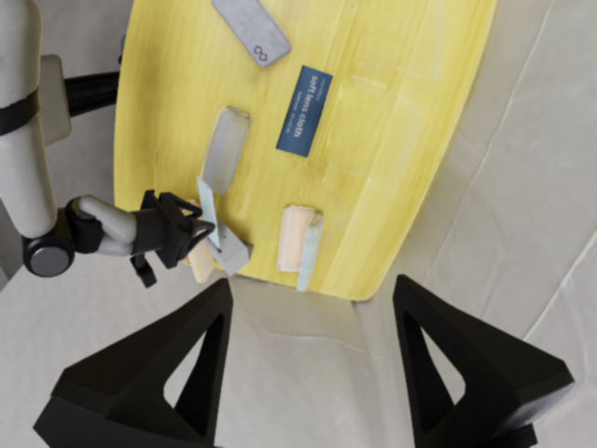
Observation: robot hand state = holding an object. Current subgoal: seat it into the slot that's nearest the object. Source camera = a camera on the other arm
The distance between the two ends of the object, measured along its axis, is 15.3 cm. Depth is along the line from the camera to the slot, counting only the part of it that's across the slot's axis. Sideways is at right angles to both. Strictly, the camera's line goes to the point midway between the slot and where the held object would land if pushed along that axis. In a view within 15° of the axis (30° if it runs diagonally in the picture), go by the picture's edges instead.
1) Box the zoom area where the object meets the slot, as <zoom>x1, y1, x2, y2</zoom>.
<zoom>150, 170, 250, 270</zoom>
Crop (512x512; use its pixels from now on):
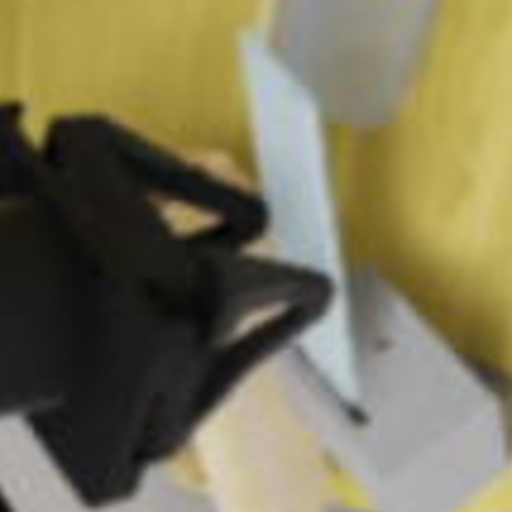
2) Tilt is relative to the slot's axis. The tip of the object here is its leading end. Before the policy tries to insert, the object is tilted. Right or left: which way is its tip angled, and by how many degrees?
Left, 5 degrees
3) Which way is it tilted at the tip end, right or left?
left
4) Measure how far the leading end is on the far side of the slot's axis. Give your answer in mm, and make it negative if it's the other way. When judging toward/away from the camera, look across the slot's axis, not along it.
+1
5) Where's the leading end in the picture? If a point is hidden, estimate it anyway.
(320, 363)
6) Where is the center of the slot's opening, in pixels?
(329, 384)
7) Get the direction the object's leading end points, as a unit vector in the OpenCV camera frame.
[-0.16, 0.58, 0.80]
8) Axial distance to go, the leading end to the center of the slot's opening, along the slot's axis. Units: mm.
Can't tell exactly at this size: roughly 0 to 54 mm. A closer look would help.
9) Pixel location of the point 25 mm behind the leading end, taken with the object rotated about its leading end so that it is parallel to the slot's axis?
(307, 327)
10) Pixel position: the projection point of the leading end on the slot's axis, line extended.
(322, 366)
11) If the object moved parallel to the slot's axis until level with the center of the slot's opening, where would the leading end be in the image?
(326, 381)
